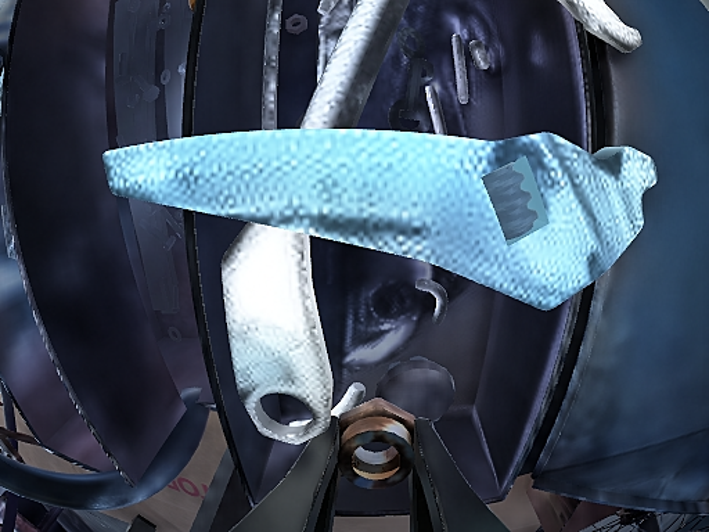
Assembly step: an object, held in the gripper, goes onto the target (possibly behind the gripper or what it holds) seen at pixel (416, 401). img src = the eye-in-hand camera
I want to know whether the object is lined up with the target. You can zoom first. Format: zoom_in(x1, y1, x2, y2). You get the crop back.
zoom_in(240, 270, 480, 510)
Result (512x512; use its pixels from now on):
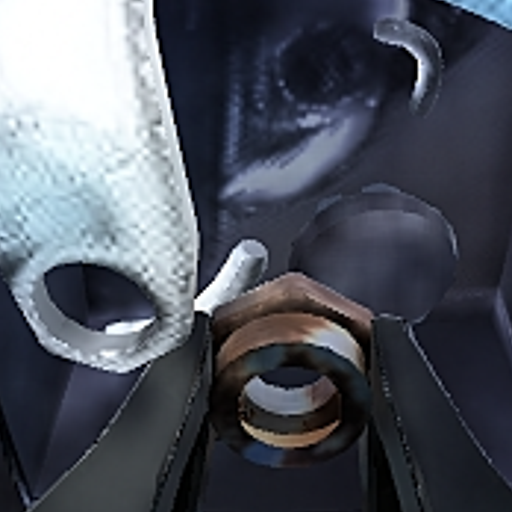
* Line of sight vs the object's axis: 31 degrees

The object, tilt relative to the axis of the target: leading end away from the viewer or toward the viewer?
Away

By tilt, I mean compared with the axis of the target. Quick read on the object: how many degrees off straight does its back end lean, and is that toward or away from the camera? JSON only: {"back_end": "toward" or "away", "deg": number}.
{"back_end": "toward", "deg": 15}

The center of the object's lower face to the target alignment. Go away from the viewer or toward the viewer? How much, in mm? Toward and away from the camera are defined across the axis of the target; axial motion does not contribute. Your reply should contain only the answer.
5.0 mm away

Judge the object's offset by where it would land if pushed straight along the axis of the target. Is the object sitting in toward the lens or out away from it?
in
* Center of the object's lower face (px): (290, 349)
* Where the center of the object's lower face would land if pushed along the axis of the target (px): (287, 271)
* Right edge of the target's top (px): (458, 265)
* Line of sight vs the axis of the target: 41 degrees
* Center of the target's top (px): (376, 280)
